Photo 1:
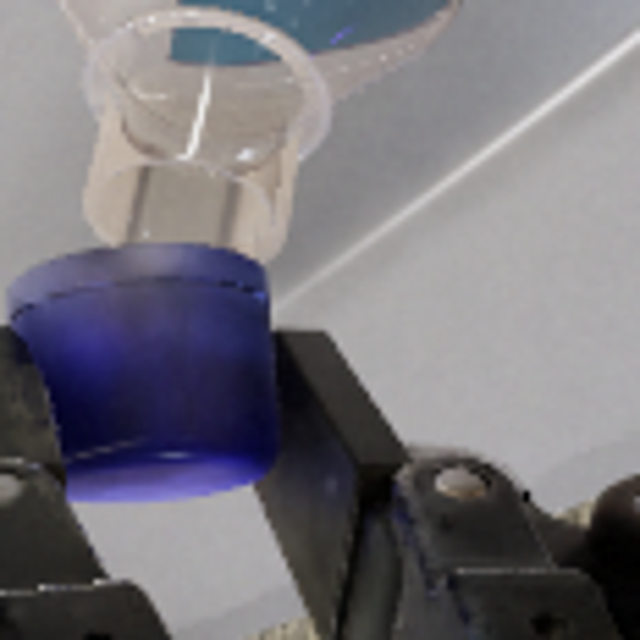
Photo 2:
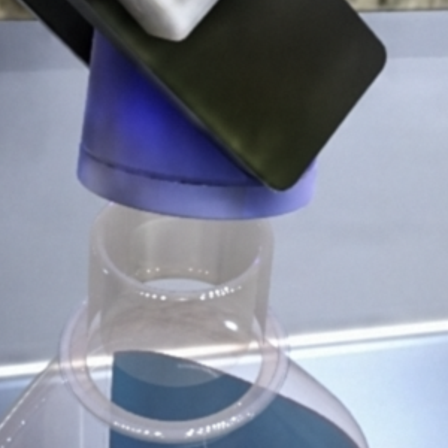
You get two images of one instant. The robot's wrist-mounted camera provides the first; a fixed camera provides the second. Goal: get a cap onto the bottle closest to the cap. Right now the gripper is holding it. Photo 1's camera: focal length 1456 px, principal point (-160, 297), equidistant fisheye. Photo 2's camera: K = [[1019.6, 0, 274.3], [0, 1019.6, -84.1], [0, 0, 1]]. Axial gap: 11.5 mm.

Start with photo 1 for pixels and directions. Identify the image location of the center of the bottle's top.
(185, 218)
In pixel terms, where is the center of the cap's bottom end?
(137, 286)
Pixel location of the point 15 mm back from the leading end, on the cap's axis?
(145, 411)
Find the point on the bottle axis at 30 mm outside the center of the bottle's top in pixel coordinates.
(141, 437)
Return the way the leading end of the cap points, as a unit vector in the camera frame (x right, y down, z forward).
[-0.01, -0.95, 0.31]
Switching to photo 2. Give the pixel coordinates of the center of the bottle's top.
(182, 235)
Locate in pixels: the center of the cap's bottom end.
(196, 182)
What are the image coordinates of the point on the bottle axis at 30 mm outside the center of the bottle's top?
(195, 41)
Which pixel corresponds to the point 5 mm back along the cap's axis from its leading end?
(200, 144)
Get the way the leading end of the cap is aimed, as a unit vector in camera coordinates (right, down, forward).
[-0.11, 0.99, 0.01]
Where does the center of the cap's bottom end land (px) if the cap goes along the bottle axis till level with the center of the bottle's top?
(191, 254)
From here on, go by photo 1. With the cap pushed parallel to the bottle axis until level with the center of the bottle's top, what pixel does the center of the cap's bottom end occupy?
(153, 206)
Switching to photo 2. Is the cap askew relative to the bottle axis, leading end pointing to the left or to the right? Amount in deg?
2° left
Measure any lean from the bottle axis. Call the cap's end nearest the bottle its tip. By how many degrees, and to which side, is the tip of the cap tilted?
2° to the left
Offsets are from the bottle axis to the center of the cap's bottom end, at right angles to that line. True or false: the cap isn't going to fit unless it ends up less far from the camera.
False
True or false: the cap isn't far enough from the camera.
True
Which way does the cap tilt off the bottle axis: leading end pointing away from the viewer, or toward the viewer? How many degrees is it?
20° toward
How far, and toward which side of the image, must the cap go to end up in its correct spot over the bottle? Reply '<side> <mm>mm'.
left 1mm
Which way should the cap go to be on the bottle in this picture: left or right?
left
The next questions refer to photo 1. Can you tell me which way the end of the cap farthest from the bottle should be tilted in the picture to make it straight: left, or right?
Left
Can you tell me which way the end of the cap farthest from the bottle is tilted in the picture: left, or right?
Right
